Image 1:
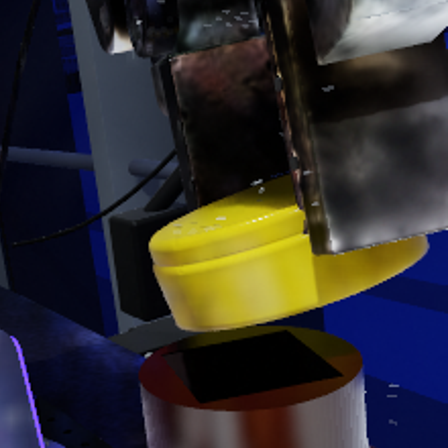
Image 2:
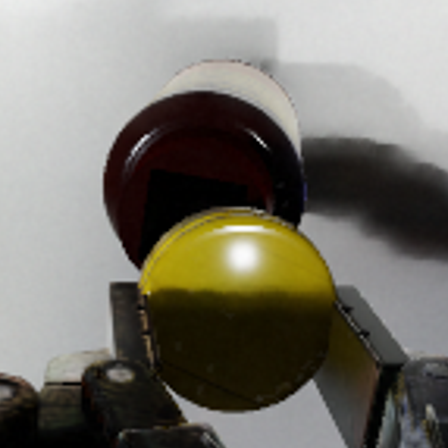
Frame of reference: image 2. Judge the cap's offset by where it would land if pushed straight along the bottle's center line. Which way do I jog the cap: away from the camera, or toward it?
toward
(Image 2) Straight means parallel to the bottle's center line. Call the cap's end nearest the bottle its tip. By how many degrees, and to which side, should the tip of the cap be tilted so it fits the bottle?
9.4° to the right
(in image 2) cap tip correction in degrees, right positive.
9.4
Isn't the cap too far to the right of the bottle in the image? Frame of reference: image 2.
Yes
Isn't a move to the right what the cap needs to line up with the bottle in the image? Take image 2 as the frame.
No
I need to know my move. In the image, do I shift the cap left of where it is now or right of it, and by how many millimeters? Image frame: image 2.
Left of it, 12.1 mm
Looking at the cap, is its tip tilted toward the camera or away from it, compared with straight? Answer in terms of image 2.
away
